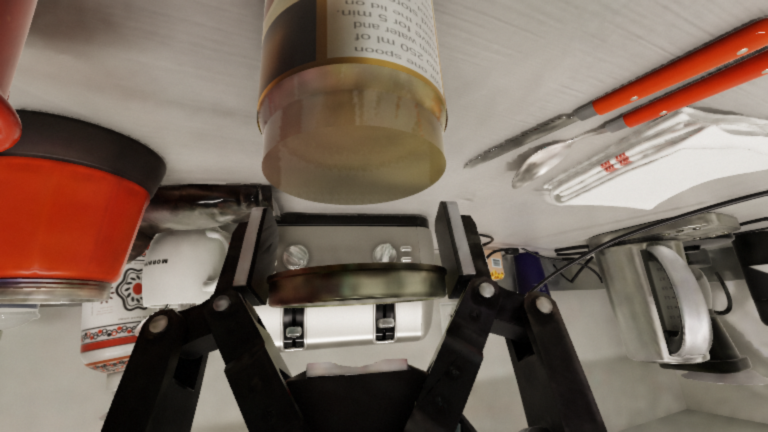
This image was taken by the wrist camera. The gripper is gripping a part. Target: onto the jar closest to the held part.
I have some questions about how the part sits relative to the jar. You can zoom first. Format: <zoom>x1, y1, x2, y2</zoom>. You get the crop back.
<zoom>200, 30, 500, 330</zoom>
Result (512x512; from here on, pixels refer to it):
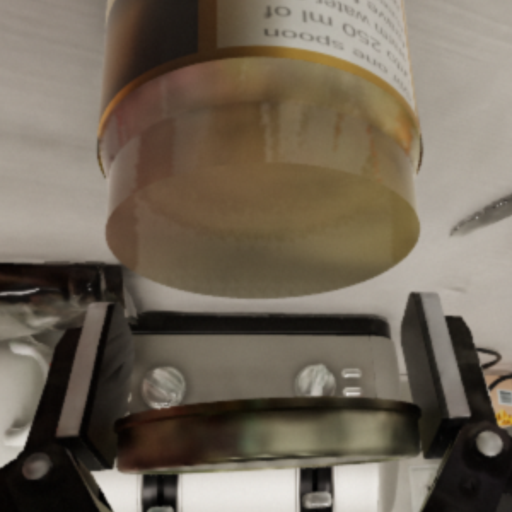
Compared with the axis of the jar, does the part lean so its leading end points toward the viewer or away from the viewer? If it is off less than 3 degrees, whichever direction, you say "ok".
ok
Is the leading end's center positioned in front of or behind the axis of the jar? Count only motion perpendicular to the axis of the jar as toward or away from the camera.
behind
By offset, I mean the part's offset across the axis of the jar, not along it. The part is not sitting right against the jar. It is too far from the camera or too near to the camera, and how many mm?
Too far from the camera, by 29.1 mm.
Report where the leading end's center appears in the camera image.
[271, 419]
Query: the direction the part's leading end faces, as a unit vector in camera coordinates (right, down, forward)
[-0.06, -0.96, 0.29]
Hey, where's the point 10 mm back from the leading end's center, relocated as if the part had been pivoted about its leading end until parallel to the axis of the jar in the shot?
[272, 460]
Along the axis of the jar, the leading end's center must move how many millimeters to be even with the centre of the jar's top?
34.0 mm
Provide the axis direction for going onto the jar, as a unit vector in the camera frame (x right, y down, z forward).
[-0.06, -0.95, 0.30]
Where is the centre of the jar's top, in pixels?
[266, 248]
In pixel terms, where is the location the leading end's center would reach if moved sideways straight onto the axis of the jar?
[271, 402]
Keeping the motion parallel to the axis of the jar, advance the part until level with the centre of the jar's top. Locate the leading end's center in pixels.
[266, 293]
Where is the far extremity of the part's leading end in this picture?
[271, 432]
